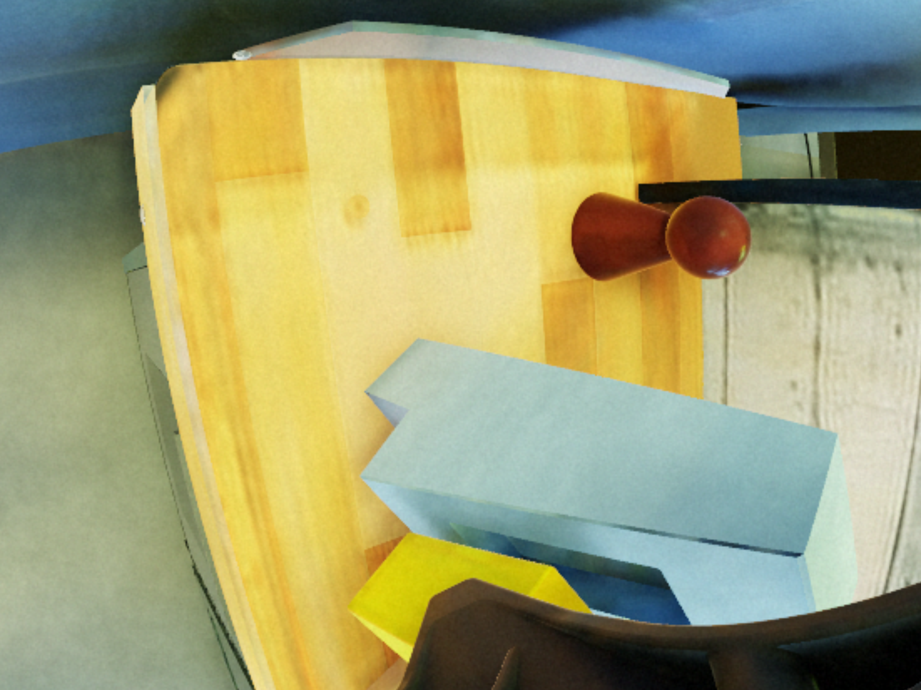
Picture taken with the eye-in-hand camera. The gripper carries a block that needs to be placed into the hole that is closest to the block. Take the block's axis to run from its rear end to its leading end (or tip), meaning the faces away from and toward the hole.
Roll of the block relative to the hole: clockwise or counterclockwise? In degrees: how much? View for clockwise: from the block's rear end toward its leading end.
Counterclockwise, 9.9 degrees

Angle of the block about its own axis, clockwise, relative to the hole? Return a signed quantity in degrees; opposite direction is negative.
-9.9

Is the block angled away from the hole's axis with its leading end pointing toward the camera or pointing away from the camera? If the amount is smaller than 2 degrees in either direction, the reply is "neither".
neither

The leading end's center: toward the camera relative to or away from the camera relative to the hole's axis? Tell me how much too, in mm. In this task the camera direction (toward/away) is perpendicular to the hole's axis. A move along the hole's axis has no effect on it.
Away, 4 mm

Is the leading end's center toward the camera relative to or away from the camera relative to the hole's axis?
Away

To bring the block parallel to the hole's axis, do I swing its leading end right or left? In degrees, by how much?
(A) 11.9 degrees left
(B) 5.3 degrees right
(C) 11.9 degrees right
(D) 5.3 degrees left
D
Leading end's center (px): (503, 581)
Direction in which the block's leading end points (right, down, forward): [0.59, -0.69, 0.41]
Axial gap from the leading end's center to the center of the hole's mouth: 7 mm
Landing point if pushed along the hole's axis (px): (518, 557)
